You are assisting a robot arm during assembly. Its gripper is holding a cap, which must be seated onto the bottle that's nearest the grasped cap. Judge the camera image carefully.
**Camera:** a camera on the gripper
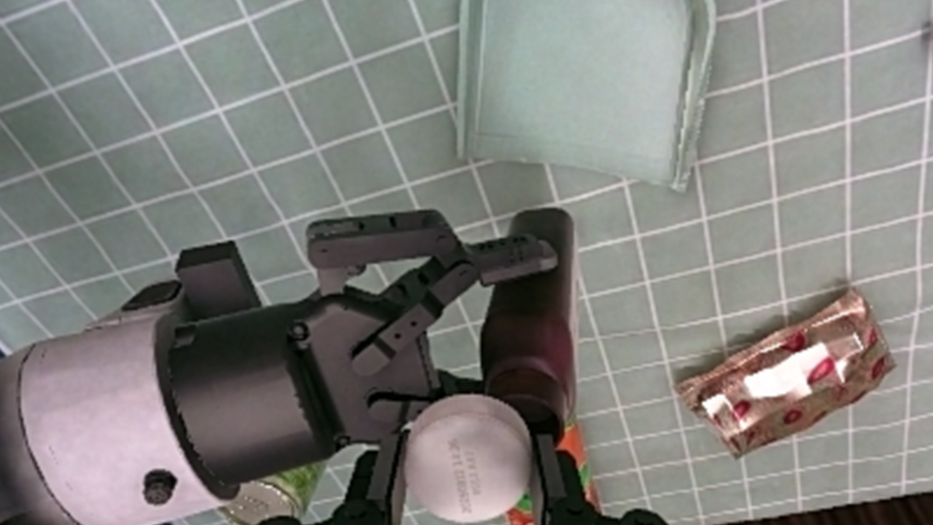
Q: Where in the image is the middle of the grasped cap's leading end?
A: (470, 447)
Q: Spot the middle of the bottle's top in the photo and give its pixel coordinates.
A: (522, 428)
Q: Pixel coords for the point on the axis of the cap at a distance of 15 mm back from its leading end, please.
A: (469, 472)
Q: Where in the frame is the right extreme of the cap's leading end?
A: (530, 453)
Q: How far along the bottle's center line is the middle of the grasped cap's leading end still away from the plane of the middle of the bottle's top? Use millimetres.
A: 33.6 mm
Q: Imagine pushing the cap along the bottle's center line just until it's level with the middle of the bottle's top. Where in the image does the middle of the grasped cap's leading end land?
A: (482, 388)
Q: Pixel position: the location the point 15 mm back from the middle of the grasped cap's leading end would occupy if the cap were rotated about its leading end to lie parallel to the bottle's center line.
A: (463, 479)
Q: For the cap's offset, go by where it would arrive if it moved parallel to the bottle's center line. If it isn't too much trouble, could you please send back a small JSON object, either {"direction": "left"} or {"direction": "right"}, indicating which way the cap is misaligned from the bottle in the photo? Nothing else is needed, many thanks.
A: {"direction": "left"}
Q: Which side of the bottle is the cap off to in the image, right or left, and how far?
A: Left, 17.7 mm
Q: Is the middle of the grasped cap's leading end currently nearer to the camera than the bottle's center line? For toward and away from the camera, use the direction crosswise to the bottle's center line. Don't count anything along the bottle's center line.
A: yes
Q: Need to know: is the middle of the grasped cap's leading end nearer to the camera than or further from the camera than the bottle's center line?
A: nearer
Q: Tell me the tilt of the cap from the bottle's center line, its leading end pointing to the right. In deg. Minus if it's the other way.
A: -6
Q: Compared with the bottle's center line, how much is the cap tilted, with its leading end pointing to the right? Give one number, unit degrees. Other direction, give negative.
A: -6
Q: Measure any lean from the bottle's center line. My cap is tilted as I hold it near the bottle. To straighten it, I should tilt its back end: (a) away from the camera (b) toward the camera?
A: a
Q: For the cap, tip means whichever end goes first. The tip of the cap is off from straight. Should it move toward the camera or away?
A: toward
